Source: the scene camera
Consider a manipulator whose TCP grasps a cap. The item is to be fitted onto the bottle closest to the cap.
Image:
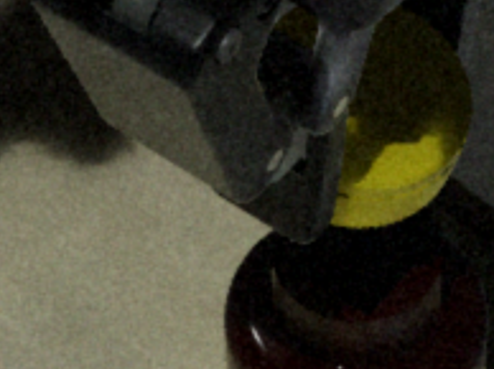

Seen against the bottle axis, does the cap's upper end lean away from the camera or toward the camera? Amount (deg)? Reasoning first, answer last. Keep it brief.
Bottom at x=345, y=128
10 mm back along its center line: x=359, y=100
If it were straight, that would be at x=346, y=93
The difference has a component of 5.5 px toward the camera
At about 4.51 px/mm, that's 5.5 / 4.51 = 1.2 mm
Its upper end leans asin(1.2 / 10) = 7° that way, so its bottom points away from the camera
Answer: 7° toward

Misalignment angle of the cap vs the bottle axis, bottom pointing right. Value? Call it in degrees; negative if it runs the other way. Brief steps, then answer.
Bottom at x=345, y=128
10 mm back along its center line: x=359, y=100
If it were straight, that would be at x=346, y=93
The difference has a component of 13.1 px right
At about 5.76 px/mm, that's 13.1 / 5.76 = 2.3 mm
Its upper end leans asin(2.3 / 10) = 13° that way, so its bottom points left
Answer: -13

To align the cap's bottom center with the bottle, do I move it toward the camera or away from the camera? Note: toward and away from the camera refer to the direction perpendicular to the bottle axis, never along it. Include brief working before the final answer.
Bottom at x=345, y=128, bottle at x=357, y=250
Gap along the axis ≈ 33.2 mm
Pushed straight on, it lands at x=345, y=236
Its miss has a component of 13.7 px away from the camera
Scale that way ≈ 4.38 px/mm
Offset = 13.7 / 4.38 = 3.1 mm
Answer: Toward
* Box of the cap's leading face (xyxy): [234, 31, 455, 228]
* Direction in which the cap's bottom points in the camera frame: [-0.28, 0.49, 0.83]
